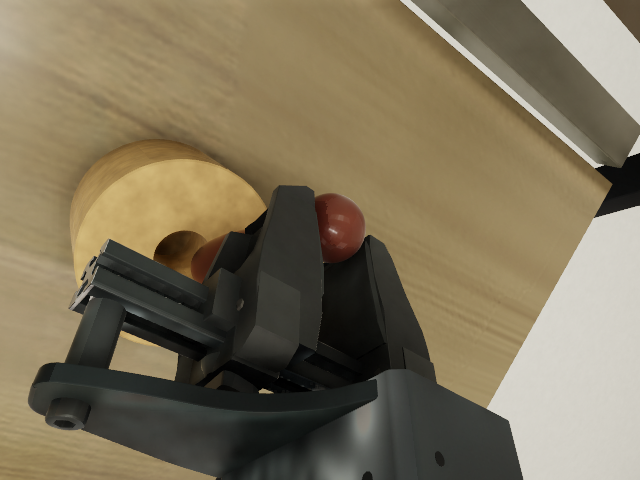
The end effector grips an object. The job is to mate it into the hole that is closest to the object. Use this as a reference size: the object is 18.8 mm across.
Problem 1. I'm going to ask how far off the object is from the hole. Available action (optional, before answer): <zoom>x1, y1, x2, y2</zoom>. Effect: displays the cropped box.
<zoom>110, 170, 310, 370</zoom>
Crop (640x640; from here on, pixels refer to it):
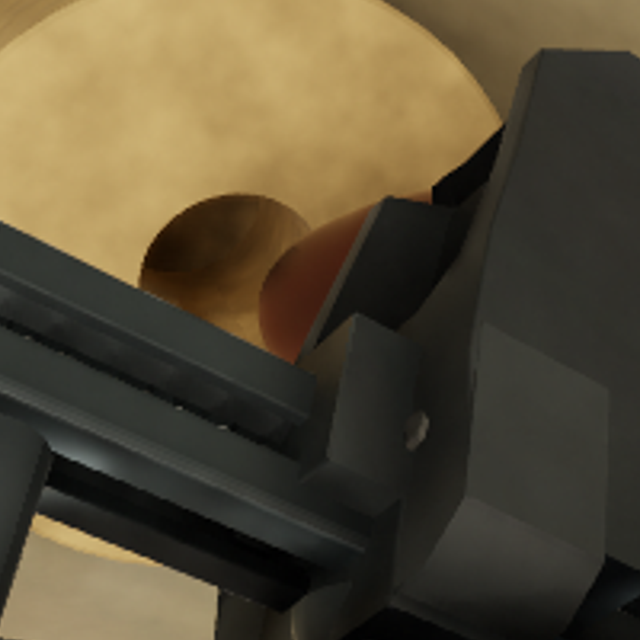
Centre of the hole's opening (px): x=234, y=282
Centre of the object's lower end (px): x=324, y=317
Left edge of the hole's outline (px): x=138, y=297
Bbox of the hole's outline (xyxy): [138, 193, 326, 368]
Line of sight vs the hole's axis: 23°
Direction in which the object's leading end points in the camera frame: [-0.64, 0.21, 0.74]
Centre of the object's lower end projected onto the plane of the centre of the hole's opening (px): x=310, y=297
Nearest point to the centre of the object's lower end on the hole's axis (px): x=247, y=302
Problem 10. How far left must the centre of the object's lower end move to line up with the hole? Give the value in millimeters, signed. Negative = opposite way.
+8.1
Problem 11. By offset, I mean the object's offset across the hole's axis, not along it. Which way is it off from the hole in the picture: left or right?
Right
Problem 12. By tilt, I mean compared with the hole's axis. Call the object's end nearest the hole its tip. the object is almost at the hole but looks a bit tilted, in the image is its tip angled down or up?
its tip is angled down.
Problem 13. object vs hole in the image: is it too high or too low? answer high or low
low
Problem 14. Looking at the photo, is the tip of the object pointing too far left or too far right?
It's pointing too far left.
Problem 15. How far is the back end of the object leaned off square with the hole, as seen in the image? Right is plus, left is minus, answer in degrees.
18°
